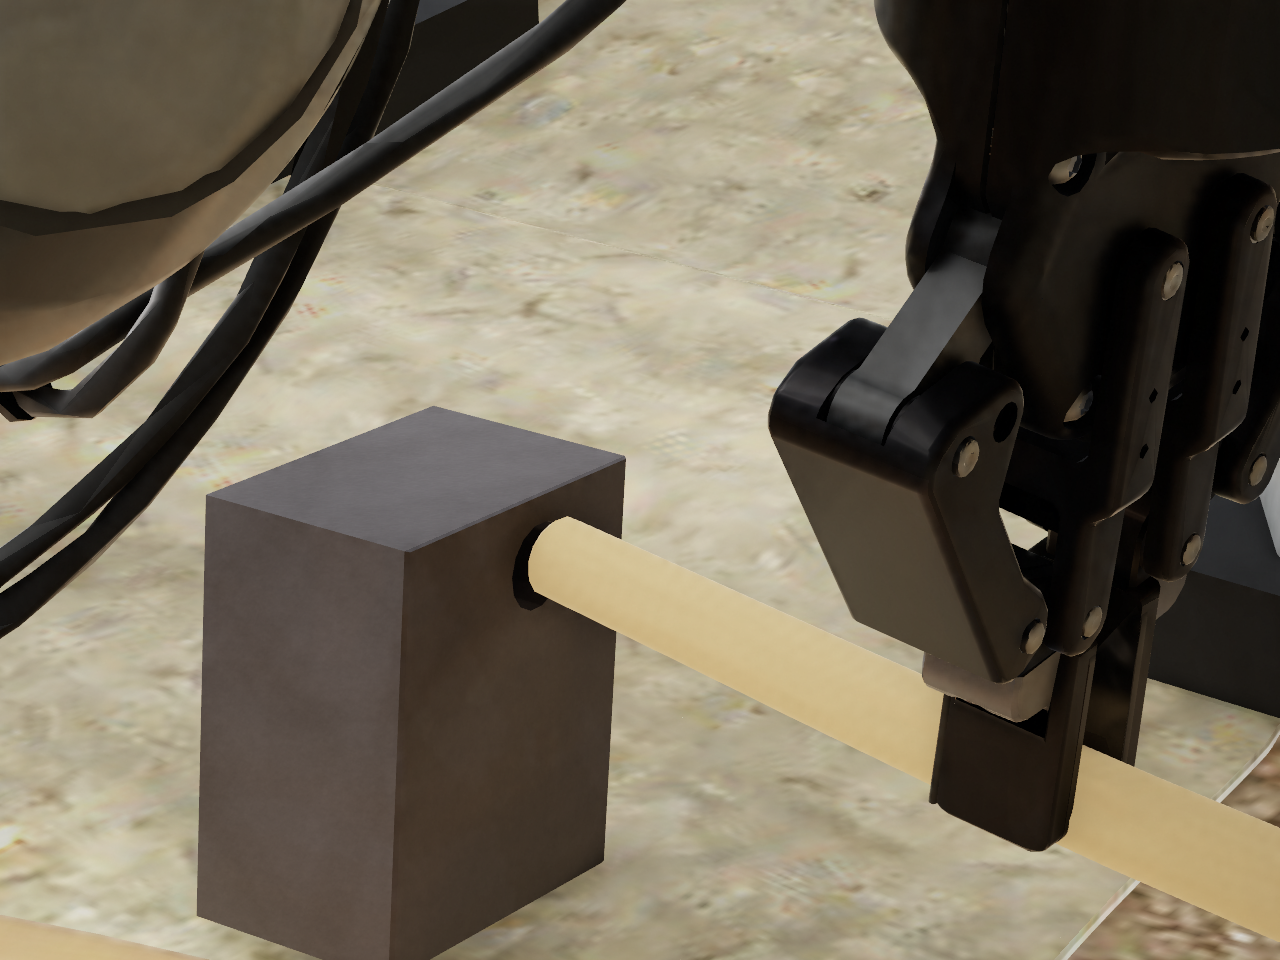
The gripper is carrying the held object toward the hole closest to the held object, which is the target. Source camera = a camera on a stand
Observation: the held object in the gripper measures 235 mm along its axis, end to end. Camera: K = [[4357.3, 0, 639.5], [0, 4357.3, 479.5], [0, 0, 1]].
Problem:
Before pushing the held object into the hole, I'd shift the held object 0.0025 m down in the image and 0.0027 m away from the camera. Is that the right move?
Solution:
Not yet. Tilt the held object's rear end 7° up in the image, pivoting on its leading end. Then make that move, and guide it straight in.
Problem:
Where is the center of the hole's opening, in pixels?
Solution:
(539, 565)
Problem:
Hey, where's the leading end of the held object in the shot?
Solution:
(549, 552)
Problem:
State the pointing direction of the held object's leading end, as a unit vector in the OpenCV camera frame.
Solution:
[-0.80, -0.33, 0.50]
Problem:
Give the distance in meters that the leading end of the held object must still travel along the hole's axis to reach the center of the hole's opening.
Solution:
0.0029 m
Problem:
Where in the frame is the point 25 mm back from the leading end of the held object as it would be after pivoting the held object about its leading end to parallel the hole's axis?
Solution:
(675, 587)
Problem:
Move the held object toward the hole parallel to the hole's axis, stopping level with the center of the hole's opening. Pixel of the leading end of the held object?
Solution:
(535, 548)
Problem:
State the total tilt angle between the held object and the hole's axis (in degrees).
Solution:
7°
